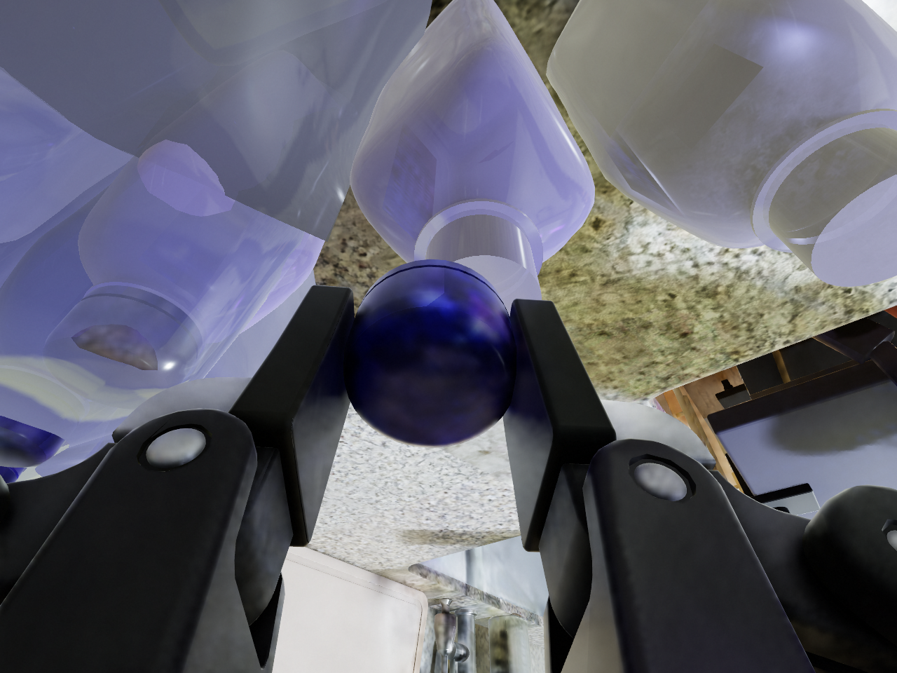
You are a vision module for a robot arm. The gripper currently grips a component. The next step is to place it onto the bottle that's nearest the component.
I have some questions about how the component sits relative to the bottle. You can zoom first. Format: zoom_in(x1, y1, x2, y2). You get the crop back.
zoom_in(250, 110, 620, 480)
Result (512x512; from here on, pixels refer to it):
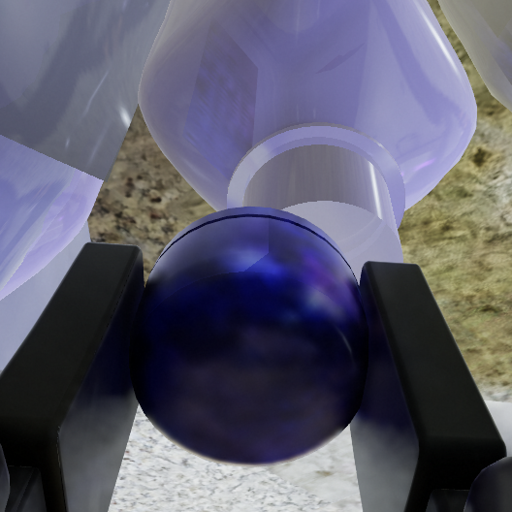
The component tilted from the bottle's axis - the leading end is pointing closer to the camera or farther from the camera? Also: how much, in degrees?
farther, 15°
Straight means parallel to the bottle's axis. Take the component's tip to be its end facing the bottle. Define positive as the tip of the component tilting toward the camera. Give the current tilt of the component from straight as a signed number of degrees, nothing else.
-15
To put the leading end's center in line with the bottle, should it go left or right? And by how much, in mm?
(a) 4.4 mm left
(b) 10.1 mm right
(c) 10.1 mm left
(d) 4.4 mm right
b
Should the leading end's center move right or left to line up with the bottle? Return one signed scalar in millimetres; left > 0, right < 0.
-10.1
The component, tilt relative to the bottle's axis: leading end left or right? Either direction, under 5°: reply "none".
none
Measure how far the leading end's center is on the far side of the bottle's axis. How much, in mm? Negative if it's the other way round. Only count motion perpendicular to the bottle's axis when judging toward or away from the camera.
-0.7
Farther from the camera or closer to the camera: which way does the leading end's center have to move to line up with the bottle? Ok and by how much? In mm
farther, 0.7 mm
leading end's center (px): [253, 306]
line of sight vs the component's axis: 29°
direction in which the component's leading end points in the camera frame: [-0.01, -0.49, 0.87]
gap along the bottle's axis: 8.9 mm
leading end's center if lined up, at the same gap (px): [322, 310]
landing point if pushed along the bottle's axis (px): [255, 267]
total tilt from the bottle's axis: 15°
